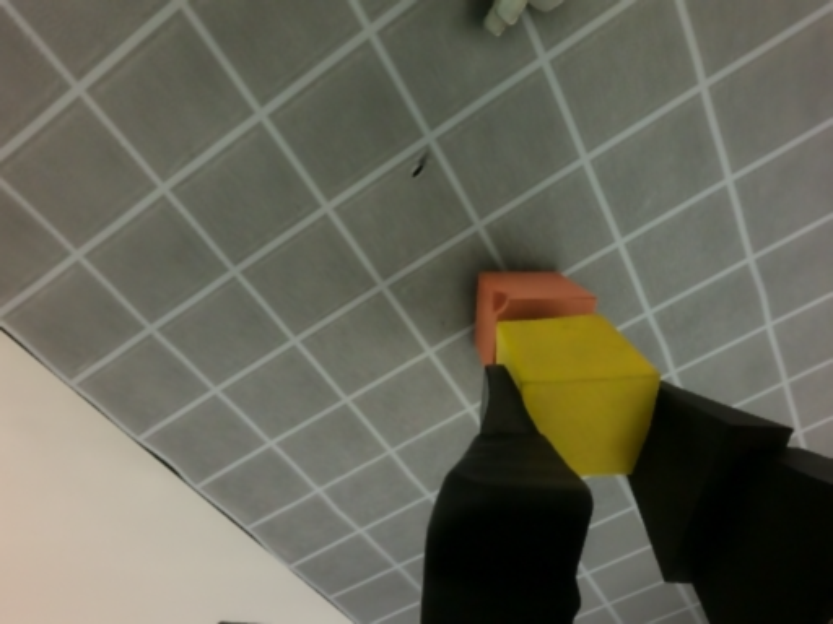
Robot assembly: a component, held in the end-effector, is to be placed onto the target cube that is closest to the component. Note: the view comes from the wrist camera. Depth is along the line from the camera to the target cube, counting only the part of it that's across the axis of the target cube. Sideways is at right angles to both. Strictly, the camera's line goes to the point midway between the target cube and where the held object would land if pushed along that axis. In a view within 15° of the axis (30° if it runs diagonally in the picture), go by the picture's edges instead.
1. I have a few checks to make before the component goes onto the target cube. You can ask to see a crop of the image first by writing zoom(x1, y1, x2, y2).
zoom(440, 260, 650, 470)
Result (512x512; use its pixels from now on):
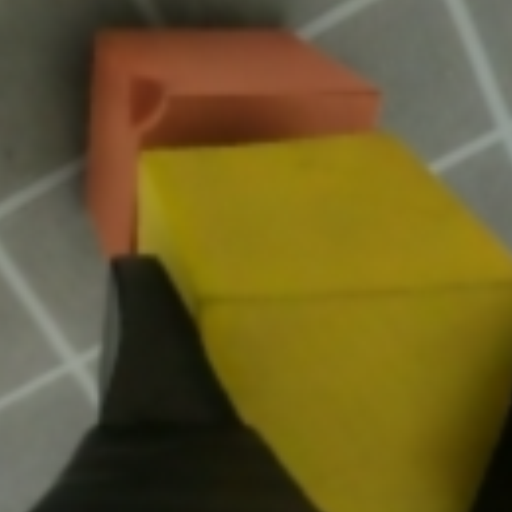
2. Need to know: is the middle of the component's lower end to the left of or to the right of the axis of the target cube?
Left
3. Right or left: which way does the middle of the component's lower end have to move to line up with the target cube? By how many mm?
3 mm right
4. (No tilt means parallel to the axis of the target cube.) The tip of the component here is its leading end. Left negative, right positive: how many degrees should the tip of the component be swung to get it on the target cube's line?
-5°
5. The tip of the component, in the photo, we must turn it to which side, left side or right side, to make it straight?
left
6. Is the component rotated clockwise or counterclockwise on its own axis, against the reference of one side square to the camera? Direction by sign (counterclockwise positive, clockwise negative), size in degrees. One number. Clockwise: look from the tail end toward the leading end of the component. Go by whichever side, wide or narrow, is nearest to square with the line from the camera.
-26
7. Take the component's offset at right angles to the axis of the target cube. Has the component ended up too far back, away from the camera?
Yes
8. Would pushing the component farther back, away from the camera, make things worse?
Yes
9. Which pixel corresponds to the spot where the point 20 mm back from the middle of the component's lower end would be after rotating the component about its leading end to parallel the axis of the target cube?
(314, 331)
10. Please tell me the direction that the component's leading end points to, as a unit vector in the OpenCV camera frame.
[0.04, -0.40, 0.91]
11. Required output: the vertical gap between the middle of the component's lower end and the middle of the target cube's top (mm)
8
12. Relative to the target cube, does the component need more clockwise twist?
Yes.
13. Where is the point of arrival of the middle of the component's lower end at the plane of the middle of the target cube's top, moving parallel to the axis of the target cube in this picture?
(236, 223)
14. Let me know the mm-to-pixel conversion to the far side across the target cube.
5.7
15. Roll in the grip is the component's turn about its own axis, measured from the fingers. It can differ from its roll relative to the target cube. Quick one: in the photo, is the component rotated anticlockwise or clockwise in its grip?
It's rotated anticlockwise in its grip.
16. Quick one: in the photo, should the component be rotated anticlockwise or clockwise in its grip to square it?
It should be rotated clockwise in its grip.
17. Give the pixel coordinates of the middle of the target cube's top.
(250, 203)
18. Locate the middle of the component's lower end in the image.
(255, 249)
